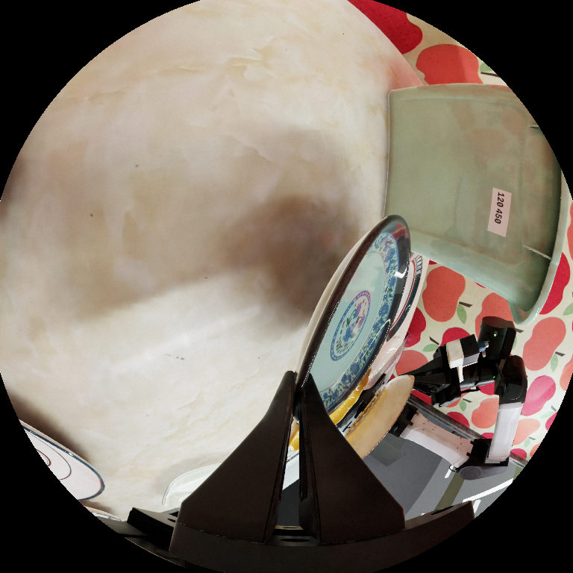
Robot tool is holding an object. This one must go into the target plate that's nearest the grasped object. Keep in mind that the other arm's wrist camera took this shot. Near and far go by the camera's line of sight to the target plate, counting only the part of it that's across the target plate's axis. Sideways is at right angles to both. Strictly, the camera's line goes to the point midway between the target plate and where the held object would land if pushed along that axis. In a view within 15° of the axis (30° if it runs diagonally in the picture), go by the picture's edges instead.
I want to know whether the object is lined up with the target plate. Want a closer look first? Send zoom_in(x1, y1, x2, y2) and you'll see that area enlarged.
zoom_in(230, 300, 460, 530)
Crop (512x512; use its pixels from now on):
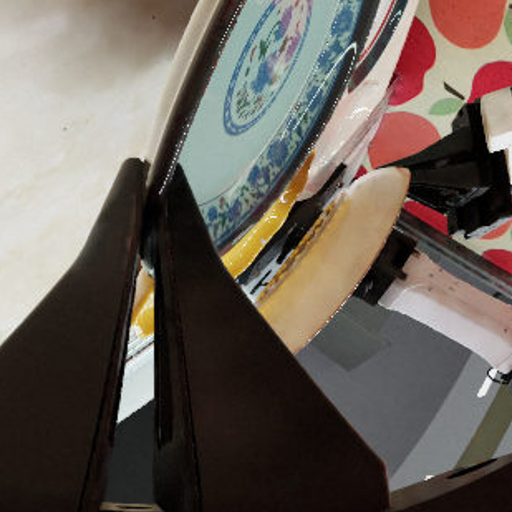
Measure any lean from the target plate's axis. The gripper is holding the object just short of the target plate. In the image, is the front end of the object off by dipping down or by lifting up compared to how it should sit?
down
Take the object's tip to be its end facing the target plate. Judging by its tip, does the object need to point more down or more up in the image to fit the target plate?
up
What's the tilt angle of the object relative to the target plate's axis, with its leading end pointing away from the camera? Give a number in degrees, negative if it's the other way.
-9
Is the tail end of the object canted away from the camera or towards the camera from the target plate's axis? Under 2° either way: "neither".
away
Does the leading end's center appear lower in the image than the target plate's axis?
no
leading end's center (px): (298, 249)
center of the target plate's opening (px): (234, 247)
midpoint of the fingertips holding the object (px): (375, 178)
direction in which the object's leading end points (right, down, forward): [-0.71, -0.42, 0.57]
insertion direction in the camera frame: [-0.63, -0.35, 0.69]
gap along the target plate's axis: 41 mm
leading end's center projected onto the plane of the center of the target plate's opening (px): (256, 217)
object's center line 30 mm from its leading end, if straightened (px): (331, 272)
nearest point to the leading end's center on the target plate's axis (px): (274, 279)
